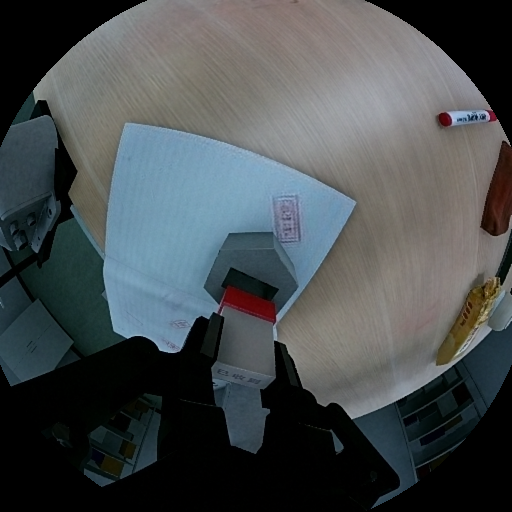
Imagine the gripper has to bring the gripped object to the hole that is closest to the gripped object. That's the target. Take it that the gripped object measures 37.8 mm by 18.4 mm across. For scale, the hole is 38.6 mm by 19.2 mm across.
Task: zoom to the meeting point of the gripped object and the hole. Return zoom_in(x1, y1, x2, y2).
zoom_in(140, 240, 320, 420)
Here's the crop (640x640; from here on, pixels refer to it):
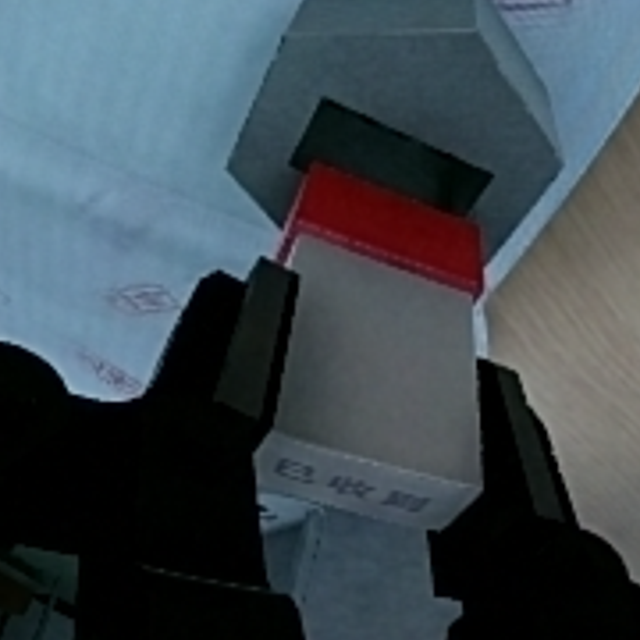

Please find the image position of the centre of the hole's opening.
(390, 171)

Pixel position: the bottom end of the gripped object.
(381, 226)

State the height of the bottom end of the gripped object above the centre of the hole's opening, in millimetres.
3 mm

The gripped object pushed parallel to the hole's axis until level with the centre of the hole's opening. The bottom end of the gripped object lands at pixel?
(383, 216)

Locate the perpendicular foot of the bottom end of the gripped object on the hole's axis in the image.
(388, 180)

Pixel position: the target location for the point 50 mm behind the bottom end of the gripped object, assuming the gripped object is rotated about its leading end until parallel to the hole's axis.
(352, 424)

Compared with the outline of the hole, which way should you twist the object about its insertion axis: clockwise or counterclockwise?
Twist it clockwise.

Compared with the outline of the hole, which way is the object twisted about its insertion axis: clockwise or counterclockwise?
It's twisted counterclockwise.

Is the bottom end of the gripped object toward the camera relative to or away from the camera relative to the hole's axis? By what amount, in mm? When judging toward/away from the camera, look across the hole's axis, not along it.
Away, 12 mm

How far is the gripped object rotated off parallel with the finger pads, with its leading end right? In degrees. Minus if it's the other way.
0

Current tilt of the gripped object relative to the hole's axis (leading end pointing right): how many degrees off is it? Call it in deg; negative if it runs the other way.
-1

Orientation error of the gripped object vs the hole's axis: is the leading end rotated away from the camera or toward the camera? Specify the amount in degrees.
Away, 5 deg

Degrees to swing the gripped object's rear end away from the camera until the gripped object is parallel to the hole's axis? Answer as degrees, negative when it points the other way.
5

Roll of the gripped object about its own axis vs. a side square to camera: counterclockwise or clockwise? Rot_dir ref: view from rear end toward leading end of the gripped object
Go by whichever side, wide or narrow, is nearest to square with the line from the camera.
Clockwise

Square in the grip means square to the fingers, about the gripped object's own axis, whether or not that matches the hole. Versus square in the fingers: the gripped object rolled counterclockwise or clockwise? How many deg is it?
Counterclockwise, 7 deg

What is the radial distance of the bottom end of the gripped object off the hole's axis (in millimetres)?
12 mm
